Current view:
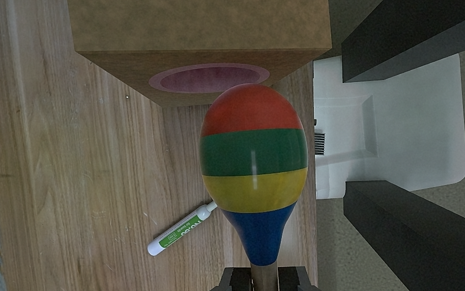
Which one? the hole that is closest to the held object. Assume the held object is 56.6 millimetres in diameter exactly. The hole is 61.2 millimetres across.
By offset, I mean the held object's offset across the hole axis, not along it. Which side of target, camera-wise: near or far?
Near.
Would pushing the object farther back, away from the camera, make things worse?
No
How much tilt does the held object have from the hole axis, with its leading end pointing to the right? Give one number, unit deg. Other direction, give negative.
1
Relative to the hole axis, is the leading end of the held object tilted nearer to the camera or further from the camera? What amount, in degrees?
Further, 6°
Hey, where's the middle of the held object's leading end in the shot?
(246, 85)
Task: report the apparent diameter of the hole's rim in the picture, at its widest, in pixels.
100 px
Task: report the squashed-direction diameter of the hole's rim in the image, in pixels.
24 px
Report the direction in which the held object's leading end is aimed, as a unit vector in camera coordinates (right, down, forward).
[-0.10, -0.99, 0.06]
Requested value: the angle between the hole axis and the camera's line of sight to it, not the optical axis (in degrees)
77°
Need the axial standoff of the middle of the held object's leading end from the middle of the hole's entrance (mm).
8 mm
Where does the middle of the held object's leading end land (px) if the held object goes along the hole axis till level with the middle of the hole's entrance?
(244, 71)
